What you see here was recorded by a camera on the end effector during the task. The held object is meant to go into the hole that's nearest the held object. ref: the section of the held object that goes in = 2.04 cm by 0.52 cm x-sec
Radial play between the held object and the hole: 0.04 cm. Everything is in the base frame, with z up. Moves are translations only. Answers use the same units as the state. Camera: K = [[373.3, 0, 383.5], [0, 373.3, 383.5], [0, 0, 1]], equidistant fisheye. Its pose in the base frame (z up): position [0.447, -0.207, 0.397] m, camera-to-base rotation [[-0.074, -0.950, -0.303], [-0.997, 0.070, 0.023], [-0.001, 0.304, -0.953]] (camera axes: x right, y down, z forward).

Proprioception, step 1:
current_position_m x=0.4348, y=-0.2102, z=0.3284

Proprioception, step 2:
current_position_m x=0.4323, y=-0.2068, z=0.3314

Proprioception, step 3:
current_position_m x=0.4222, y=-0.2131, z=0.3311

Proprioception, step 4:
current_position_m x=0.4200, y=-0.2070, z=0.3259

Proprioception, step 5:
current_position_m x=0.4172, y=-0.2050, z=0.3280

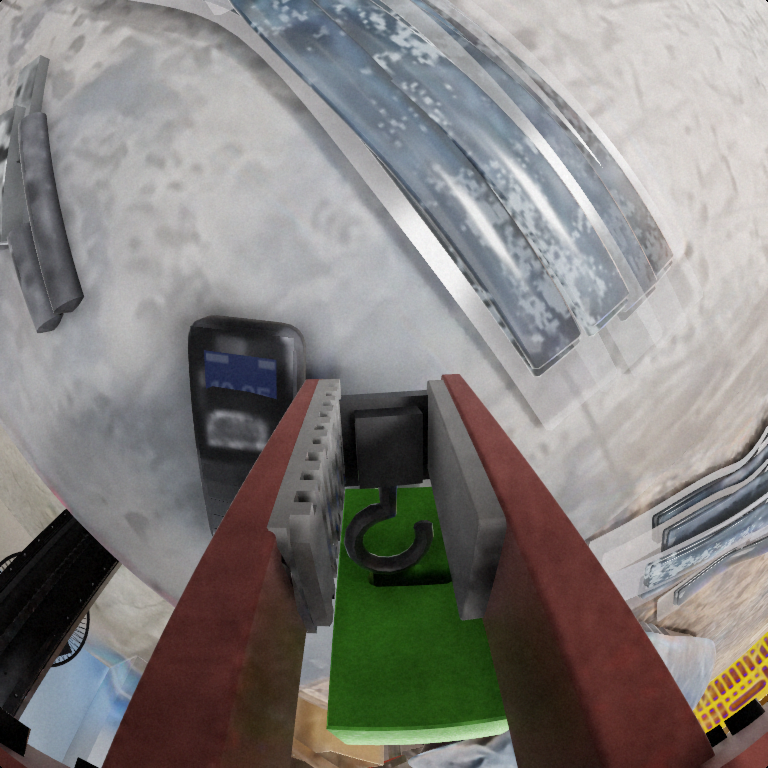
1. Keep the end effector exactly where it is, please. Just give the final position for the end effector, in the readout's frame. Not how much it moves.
x=0.4172, y=-0.2050, z=0.3280
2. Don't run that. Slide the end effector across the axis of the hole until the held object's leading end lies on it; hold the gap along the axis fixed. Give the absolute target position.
x=0.4169, y=-0.2100, z=0.3280
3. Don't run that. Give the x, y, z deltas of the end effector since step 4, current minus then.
x=-0.0028, y=0.0020, z=0.0021
